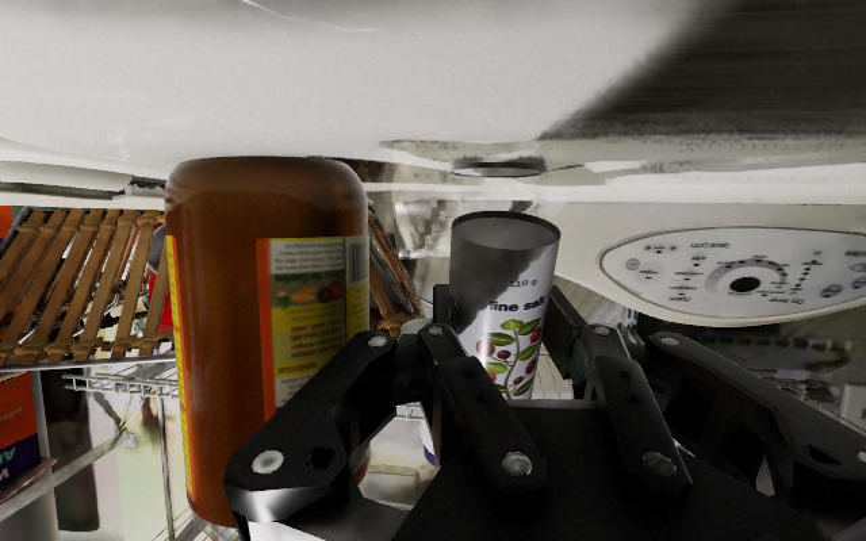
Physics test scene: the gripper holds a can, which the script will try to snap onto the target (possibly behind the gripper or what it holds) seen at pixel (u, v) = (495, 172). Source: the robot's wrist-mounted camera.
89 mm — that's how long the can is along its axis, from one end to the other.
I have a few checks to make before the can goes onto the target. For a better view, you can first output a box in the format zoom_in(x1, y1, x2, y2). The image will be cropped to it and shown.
zoom_in(300, 100, 710, 510)
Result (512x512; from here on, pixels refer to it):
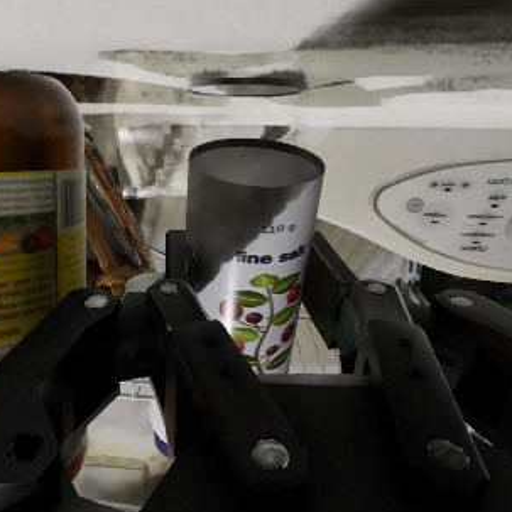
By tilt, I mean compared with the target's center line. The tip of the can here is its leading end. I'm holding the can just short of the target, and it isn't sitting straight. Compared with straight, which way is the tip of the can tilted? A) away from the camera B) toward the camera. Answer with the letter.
B
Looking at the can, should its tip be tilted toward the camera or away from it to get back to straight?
away
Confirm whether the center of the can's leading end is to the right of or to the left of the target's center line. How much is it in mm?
5 mm right
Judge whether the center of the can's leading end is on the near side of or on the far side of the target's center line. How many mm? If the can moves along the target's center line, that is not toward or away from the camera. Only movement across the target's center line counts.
Hard to tell from this view: probably between 29 mm to the near side and 8 mm to the near side. I'd look again from closer, or from another side.
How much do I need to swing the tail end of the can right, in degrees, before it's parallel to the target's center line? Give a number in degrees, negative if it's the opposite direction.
3
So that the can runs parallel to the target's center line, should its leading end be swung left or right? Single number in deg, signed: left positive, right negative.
3
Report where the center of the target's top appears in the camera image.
[243, 90]
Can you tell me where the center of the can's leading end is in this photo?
[255, 159]
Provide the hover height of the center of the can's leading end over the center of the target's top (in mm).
22
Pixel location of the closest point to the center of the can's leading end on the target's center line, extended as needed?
[240, 158]
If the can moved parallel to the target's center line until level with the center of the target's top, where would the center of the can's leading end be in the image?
[259, 85]
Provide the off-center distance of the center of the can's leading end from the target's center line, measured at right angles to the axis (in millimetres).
15
